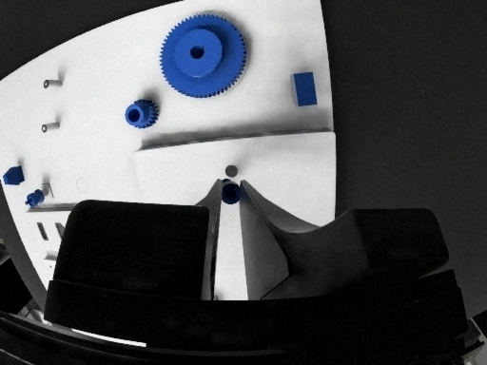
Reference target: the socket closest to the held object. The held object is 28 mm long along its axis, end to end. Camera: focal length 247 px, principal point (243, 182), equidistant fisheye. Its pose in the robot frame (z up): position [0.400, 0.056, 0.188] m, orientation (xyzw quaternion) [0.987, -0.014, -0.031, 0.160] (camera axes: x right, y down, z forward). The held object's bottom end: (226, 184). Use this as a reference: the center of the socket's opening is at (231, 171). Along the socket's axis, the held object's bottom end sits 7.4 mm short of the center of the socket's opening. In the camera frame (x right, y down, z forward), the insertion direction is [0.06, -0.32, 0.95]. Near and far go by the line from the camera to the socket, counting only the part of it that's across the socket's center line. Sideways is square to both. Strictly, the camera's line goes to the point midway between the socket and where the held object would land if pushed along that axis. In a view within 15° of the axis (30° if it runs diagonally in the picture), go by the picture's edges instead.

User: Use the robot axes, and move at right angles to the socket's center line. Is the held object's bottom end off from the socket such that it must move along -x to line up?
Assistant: No
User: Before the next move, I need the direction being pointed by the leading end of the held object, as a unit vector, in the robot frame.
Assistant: [-0.23, -0.11, -0.97]
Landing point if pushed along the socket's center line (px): (227, 180)
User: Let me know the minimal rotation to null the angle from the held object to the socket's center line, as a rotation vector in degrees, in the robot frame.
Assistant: [6, -13, 0]
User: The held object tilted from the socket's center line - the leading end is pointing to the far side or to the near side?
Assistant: Far side
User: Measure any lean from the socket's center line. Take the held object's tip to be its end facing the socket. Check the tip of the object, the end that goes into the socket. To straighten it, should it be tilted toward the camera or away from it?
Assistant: Toward the camera
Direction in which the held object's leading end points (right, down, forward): [-0.17, -0.20, 0.97]
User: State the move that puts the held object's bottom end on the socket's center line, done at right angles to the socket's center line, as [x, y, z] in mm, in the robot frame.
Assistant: [3.3, 7.1, 0.0]
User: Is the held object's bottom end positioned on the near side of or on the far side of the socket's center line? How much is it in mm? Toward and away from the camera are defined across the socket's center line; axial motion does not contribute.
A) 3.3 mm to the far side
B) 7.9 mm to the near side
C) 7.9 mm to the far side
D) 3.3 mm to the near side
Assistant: C
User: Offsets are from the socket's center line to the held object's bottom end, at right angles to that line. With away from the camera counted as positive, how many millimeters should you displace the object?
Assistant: -7.9 mm
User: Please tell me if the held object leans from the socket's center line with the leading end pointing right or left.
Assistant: Left
